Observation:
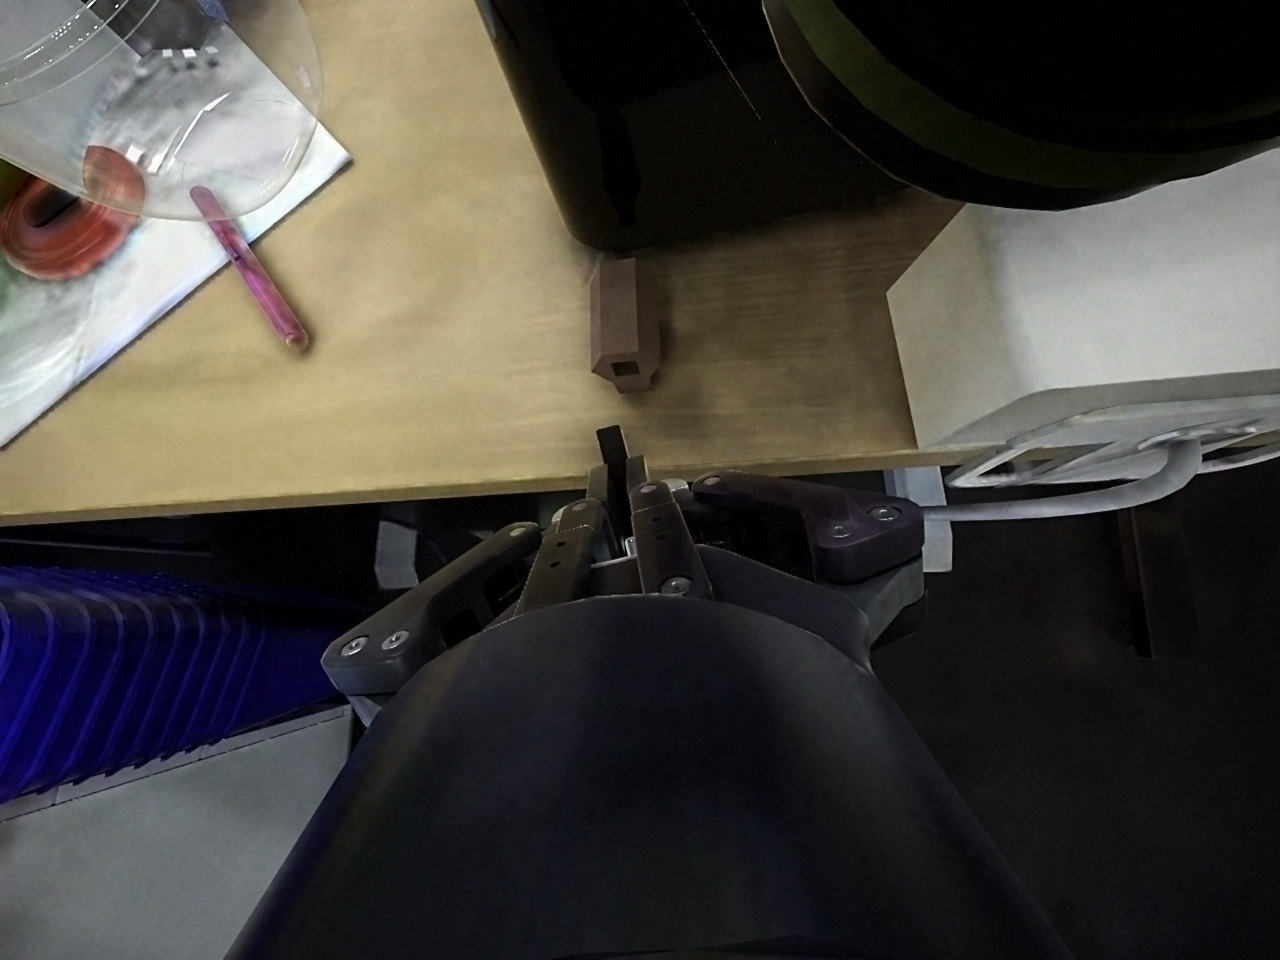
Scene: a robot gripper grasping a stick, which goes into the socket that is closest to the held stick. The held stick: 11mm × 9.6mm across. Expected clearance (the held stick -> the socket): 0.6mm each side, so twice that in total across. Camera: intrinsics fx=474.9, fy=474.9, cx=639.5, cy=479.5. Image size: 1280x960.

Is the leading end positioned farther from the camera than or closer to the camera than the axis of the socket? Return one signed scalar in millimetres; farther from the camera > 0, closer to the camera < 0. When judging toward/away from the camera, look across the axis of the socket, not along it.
-6.0

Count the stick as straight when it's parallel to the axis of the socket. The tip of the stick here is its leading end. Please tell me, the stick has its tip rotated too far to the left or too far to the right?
Too far to the left.

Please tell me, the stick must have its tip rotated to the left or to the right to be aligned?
To the right.

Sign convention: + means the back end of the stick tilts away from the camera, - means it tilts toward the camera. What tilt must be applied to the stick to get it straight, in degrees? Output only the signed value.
-4

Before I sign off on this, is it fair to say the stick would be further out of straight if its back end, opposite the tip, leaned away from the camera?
Yes

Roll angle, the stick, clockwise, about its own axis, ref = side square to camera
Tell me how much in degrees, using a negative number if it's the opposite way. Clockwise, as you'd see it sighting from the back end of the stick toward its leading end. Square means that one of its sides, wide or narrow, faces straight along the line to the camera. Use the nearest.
-5

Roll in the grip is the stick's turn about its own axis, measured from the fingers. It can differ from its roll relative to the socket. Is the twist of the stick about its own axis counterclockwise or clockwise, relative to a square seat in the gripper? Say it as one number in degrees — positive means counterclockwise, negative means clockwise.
0

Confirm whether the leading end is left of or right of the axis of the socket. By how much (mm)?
left, 7.4 mm

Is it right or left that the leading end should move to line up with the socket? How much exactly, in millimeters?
right, 7.4 mm
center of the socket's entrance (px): (625, 368)
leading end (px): (608, 429)
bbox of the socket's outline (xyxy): [609, 360, 640, 376]
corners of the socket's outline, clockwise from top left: (609, 363), (635, 360), (640, 374), (615, 376)
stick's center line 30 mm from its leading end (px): (627, 502)
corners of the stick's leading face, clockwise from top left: (594, 429), (618, 422), (622, 430), (599, 436)
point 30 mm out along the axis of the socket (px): (627, 435)
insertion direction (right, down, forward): [-0.03, -0.97, 0.25]
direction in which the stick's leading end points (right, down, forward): [-0.25, -0.95, 0.16]
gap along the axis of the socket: 29.6 mm
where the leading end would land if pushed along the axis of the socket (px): (607, 362)
